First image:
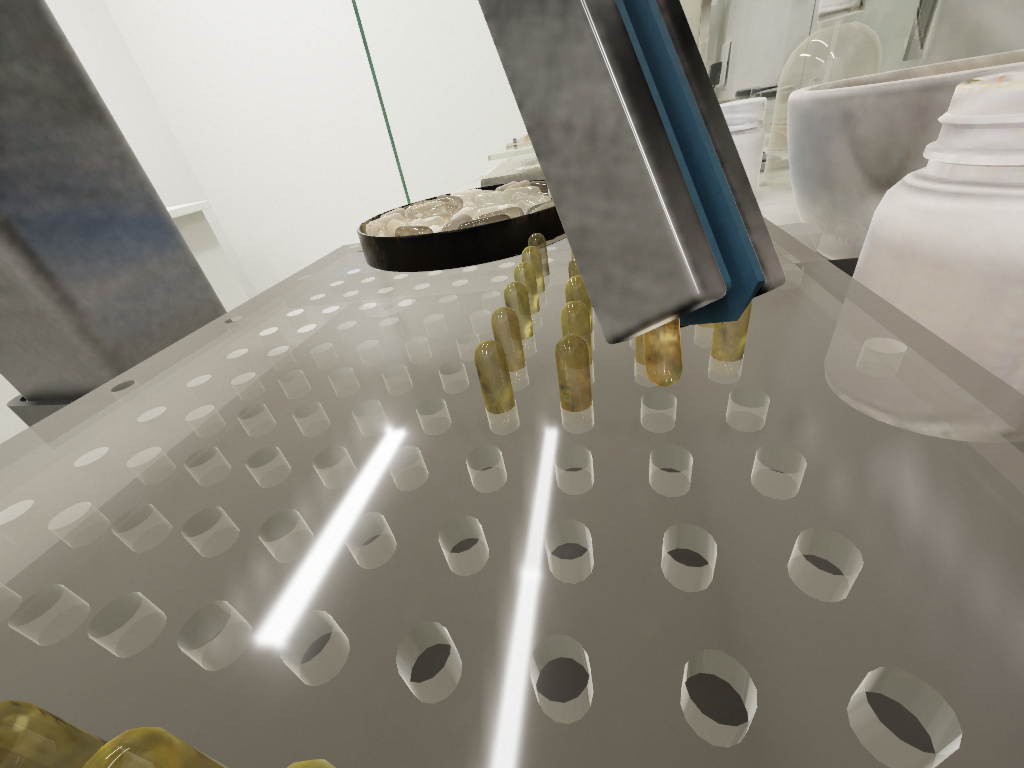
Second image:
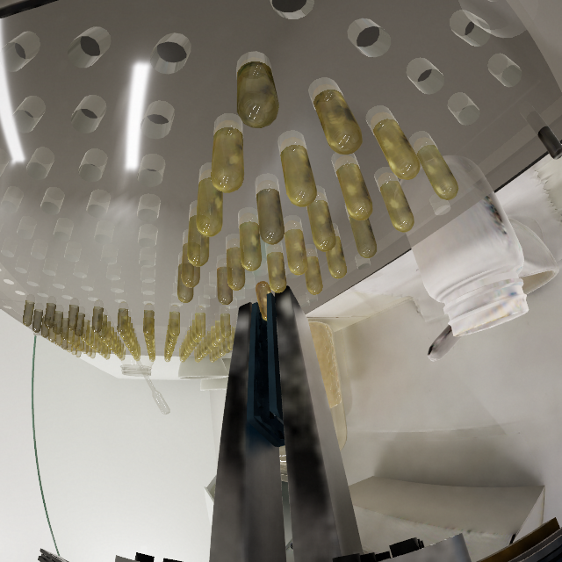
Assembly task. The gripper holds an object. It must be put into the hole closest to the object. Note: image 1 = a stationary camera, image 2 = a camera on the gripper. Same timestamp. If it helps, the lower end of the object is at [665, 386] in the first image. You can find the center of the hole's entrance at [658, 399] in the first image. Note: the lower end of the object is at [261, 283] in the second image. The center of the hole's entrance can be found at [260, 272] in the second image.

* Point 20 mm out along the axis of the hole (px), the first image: [663, 299]
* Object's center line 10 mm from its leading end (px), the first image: [661, 331]
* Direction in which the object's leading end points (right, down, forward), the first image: [0.14, 0.98, 0.17]
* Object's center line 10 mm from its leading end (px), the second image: [265, 300]
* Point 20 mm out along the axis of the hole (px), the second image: [264, 319]
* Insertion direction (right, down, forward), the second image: [-0.11, -0.92, 0.38]
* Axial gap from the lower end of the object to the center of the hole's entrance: 3.9 mm
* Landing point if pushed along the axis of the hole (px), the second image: [260, 274]
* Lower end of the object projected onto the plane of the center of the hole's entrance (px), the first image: [664, 404]

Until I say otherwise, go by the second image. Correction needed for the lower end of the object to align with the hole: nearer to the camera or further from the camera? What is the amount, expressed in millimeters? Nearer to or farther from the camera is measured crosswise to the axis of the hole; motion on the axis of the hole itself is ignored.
Nearer, 1.7 mm

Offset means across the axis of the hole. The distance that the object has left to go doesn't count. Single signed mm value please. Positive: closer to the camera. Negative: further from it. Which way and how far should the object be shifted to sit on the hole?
1.7

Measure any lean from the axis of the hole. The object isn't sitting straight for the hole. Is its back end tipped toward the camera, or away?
Toward

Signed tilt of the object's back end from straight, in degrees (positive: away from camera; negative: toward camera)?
-23°

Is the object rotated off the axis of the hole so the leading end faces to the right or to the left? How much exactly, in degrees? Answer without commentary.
Left, 6°

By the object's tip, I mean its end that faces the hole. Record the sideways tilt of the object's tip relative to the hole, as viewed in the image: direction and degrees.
Left, 6°

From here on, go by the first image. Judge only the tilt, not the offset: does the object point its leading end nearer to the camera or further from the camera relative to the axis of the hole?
Nearer

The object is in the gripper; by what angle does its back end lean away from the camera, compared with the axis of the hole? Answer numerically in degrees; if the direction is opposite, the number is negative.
22
